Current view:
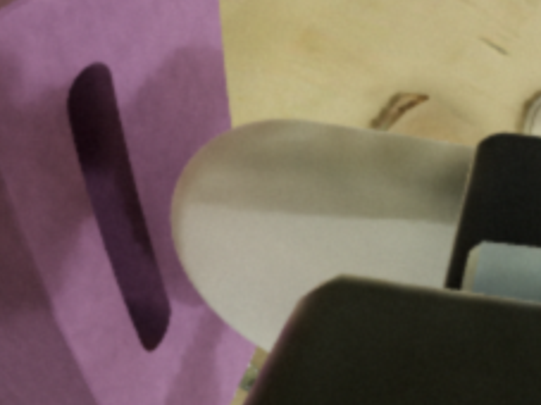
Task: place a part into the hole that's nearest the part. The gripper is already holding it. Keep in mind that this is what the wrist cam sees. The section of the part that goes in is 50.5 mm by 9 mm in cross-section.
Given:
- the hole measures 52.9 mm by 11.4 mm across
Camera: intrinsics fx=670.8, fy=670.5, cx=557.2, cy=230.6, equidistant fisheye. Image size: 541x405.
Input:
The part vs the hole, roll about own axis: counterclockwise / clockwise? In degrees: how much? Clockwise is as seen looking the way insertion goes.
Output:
counterclockwise, 6°

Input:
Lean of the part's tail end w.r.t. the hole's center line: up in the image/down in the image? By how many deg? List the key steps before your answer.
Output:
Leading end at (180, 237)
20 mm back along its center line: (290, 262)
If it were straight, that would be at (292, 256)
The difference has a component of 6.5 px down in the image
At about 6.68 px/mm, that's 6.5 / 6.68 = 1.0 mm
Its tail end leans asin(1.0 / 20) = 3° that way, so its leading end points up in the image
Answer: down, 3°

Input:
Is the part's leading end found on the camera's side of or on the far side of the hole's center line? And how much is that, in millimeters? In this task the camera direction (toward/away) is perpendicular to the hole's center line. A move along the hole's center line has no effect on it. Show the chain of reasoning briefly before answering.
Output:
Leading end at (180, 237), hole at (122, 223)
Gap along the axis ≈ 8.3 mm
Pushed straight in, it lands at (138, 230)
Its miss has a component of 16.9 px away from the camera
Scale that way ≈ 3.27 px/mm
Offset = 16.9 / 3.27 = 5.2 mm
Answer: far side, 5.2 mm

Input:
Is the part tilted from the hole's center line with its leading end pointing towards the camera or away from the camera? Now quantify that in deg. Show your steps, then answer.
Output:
Leading end at (180, 237)
20 mm back along its center line: (290, 262)
If it were straight, that would be at (292, 256)
The difference has a component of 1.5 px towards the camera
At about 2.2 px/mm, that's 1.5 / 2.2 = 0.7 mm
Its tail end leans asin(0.7 / 20) = 2° that way, so its leading end points away from the camera
Answer: away, 2°
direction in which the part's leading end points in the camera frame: [-0.98, -0.18, 0.00]
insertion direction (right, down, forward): [-0.99, -0.14, -0.04]
